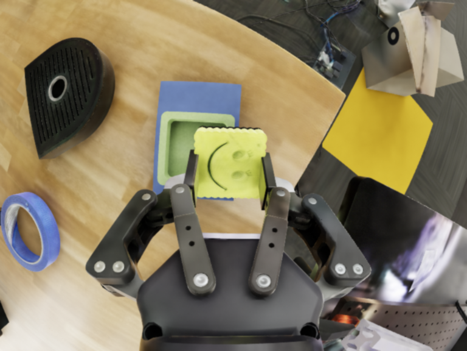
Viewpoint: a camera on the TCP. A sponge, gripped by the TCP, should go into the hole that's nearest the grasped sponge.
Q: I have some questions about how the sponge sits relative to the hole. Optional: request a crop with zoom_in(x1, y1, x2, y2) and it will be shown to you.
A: zoom_in(120, 70, 320, 270)
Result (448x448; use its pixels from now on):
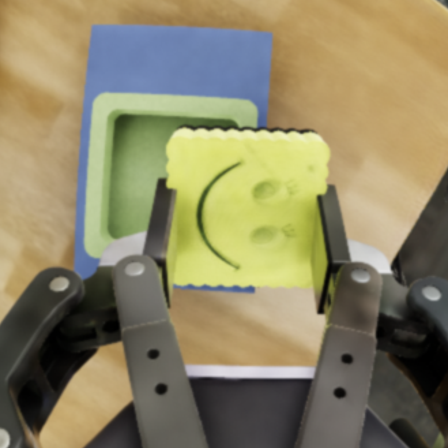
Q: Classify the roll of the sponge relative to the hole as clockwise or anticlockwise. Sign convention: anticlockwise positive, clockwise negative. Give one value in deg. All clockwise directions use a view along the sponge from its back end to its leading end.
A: 2
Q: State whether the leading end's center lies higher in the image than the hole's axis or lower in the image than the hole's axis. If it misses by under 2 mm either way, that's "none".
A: lower
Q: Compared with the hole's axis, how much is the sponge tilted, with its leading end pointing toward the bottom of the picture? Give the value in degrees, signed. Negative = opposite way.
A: -17
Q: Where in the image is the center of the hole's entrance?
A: [168, 178]
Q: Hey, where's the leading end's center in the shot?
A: [244, 196]
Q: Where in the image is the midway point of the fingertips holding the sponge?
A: [245, 201]
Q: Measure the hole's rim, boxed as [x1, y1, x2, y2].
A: [99, 108, 241, 250]
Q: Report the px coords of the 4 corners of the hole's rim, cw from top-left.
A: [107, 108], [241, 115], [231, 250], [99, 242]
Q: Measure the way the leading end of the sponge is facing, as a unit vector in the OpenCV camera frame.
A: [-0.03, -0.37, 0.93]
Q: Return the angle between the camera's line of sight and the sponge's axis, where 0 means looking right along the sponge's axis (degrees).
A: 18°
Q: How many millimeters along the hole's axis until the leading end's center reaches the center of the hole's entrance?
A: Hard to tell when looking along the axis: roughly 8 to 28 mm. A look from the side would settle it.
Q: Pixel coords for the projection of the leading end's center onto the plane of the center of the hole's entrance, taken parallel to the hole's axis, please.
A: [243, 196]
